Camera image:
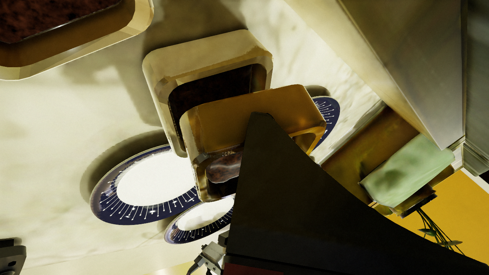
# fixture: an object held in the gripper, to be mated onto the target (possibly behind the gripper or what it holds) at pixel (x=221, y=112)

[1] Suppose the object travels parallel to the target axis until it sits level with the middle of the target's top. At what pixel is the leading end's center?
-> [232, 115]

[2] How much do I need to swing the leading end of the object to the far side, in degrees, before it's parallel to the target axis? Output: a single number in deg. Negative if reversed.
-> 5

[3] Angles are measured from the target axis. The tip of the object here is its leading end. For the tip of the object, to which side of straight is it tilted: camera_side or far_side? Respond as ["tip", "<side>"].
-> ["tip", "camera_side"]

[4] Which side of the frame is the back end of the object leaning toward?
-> Left

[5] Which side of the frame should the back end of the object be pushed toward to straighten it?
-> Right

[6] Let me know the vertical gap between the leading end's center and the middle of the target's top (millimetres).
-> 16.2

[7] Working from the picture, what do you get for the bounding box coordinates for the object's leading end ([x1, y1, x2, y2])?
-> [179, 79, 303, 165]

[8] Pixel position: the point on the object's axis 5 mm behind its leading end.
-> [242, 133]

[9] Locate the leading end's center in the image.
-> [240, 128]

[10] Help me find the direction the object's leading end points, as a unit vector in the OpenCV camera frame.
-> [-0.34, -0.82, 0.46]

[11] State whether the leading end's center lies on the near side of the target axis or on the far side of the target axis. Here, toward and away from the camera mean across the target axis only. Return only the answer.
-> far side

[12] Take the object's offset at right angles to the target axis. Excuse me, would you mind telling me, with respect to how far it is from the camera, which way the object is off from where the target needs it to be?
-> Too far from the camera

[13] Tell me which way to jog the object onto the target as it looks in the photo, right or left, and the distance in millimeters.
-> Left, 6.1 millimeters

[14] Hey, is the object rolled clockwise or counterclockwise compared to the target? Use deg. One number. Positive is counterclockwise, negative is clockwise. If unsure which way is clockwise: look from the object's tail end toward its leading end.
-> 0

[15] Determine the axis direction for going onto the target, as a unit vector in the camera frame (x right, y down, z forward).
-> [-0.45, -0.71, 0.53]
